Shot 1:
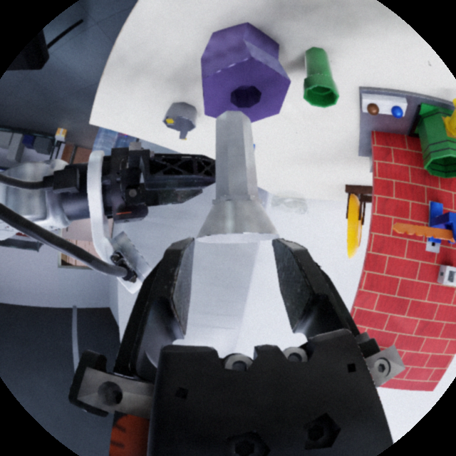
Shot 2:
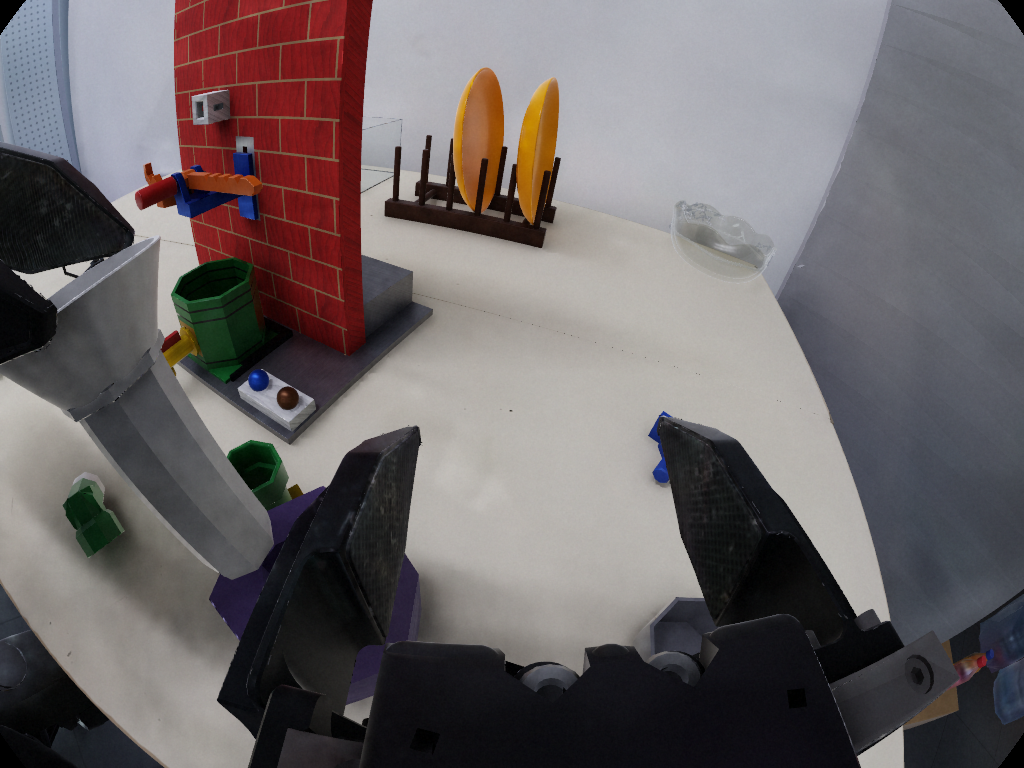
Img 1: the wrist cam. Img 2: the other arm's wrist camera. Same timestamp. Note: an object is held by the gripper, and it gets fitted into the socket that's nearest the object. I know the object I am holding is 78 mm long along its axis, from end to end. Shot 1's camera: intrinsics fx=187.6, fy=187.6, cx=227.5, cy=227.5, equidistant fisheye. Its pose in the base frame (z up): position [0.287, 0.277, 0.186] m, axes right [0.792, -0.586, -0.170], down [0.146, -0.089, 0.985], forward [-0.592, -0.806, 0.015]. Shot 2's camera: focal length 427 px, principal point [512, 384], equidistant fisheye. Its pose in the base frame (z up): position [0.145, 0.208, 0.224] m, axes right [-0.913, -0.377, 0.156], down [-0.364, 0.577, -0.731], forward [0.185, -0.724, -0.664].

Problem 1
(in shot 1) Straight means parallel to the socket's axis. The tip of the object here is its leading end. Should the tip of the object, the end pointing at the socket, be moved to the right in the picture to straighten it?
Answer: No
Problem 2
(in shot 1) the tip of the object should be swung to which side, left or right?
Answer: left
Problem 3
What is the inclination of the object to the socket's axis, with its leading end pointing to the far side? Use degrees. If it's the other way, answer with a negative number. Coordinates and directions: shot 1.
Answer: 0
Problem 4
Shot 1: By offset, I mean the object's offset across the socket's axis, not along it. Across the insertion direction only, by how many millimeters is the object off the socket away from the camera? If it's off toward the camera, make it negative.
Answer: -4.6 mm
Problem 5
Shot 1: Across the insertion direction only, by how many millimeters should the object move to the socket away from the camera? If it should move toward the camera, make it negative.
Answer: +4.6 mm
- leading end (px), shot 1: [232, 121]
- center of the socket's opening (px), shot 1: [245, 97]
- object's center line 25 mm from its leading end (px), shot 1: [234, 150]
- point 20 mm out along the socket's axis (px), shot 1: [250, 114]
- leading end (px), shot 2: [242, 545]
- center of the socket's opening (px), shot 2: [290, 563]
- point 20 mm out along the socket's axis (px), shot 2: [258, 527]
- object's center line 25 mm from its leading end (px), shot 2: [190, 487]
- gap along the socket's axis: 27.8 mm
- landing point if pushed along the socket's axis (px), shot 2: [292, 596]
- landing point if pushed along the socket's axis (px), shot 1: [227, 96]
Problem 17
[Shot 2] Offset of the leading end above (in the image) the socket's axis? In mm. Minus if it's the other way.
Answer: -7.5
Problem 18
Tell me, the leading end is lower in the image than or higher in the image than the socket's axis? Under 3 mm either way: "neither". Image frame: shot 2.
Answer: lower
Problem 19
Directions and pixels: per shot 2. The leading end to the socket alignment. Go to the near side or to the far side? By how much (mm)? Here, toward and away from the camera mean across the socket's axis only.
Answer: 11.6 mm to the far side
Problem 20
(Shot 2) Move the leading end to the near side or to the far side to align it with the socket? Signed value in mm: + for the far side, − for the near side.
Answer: 11.6
